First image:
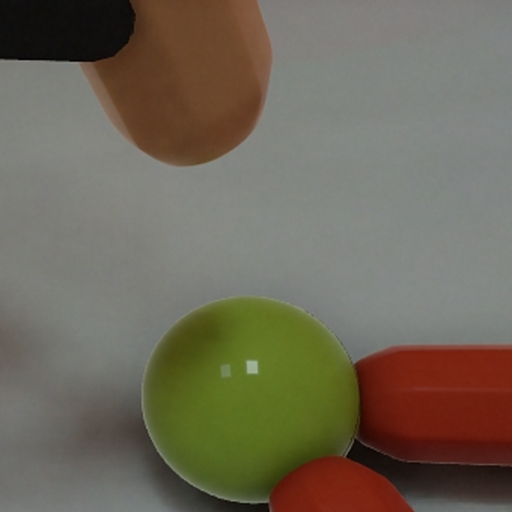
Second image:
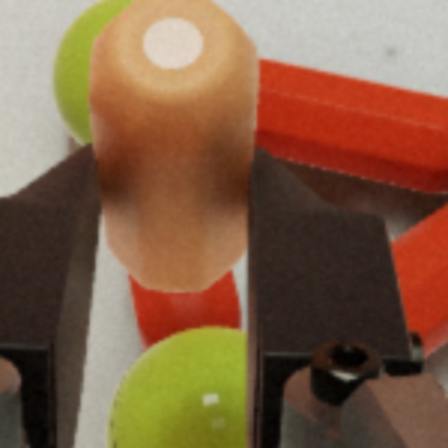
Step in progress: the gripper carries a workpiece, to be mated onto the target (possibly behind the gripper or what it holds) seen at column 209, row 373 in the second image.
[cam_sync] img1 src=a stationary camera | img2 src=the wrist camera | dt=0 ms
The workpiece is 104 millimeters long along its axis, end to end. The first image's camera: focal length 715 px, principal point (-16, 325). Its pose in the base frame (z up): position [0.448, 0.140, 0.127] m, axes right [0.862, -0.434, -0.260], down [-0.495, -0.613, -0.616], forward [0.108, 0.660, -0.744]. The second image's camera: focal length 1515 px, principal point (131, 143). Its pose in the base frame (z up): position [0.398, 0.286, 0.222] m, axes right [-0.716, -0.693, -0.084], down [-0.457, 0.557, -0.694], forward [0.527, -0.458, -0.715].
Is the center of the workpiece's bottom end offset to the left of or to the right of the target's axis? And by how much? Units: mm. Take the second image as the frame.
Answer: Left, 4 mm
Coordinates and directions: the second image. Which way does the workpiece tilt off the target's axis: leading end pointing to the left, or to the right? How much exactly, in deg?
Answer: Left, 2°
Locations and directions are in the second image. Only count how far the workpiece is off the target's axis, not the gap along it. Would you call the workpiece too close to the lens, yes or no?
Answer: No
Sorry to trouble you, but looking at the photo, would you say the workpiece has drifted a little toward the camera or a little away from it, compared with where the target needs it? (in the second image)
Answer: away
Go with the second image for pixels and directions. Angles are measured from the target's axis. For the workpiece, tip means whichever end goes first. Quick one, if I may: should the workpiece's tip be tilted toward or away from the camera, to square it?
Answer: Toward
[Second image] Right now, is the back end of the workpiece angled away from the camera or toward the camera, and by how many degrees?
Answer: Toward the camera, 17 degrees
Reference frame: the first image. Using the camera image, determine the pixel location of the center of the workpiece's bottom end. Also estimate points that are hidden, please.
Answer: (268, 271)
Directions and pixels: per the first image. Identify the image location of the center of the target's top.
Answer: (247, 336)
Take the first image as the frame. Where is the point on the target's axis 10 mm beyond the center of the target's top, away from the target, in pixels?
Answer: (248, 293)
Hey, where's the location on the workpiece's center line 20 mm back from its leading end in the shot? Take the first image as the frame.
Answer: (223, 169)
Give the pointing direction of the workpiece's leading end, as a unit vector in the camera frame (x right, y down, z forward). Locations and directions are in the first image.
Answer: [0.52, 0.59, 0.62]
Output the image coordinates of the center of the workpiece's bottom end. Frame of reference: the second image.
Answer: (179, 318)
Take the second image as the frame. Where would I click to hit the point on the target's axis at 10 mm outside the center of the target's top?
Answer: (206, 333)
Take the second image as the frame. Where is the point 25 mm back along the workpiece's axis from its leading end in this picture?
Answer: (177, 250)
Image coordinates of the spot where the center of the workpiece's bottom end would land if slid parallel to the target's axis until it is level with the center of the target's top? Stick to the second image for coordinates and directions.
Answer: (184, 362)
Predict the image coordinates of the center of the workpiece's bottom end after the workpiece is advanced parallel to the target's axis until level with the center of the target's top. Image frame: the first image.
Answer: (265, 318)
